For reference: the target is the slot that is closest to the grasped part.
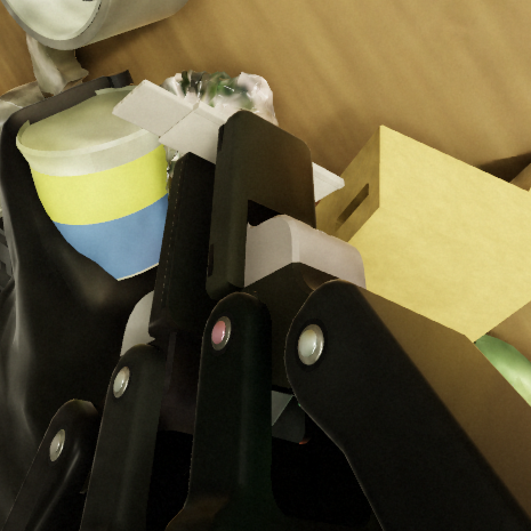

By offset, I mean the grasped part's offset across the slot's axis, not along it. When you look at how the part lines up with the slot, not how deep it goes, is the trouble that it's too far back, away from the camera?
Yes
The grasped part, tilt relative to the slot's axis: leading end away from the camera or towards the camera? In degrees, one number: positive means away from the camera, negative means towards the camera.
23
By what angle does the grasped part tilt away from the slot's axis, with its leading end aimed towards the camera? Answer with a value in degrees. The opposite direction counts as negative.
-23
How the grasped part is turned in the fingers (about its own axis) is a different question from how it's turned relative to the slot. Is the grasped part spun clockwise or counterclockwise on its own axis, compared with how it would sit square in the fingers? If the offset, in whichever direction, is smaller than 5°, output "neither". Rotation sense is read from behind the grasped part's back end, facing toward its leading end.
neither
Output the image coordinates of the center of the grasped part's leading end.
(322, 195)
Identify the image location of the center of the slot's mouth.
(351, 208)
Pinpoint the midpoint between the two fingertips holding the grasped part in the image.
(245, 153)
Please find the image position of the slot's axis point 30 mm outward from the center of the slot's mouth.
(240, 160)
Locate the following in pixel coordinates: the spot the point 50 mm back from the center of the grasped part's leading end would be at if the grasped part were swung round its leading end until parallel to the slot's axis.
(134, 113)
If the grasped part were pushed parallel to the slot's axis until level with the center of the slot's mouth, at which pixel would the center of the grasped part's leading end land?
(349, 207)
